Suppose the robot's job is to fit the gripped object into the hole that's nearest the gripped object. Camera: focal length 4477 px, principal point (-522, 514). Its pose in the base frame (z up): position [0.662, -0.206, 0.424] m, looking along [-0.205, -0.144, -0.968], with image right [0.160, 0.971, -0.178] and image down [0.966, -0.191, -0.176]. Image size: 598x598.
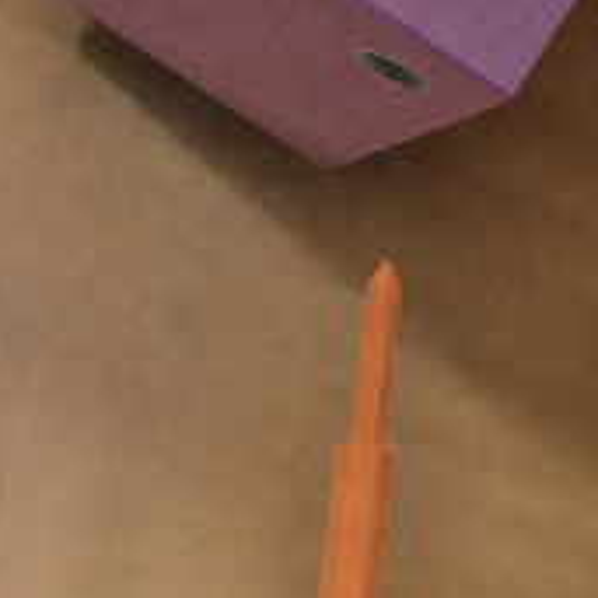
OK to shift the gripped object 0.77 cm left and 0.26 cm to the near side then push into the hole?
Not yet. Tilt the gripped object's rear end 25° left and 3° to the near side, pivoting on its leading end. Then make that move, and slide it straight in.
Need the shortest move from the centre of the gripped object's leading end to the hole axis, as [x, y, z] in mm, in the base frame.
[-5.0, -5.4, 3.5]
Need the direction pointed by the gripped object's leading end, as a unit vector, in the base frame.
[-0.95, 0.31, 0.09]
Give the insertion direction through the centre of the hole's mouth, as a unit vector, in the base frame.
[-0.73, 0.68, 0.00]
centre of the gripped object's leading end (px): (388, 261)
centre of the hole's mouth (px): (392, 71)
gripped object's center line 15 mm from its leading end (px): (365, 449)
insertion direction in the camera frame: [0.54, -0.84, 0.05]
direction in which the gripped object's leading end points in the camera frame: [0.13, -0.99, 0.06]
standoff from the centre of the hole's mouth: 1.26 cm
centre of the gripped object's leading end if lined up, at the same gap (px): (307, 204)
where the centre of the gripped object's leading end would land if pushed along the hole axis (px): (472, 128)
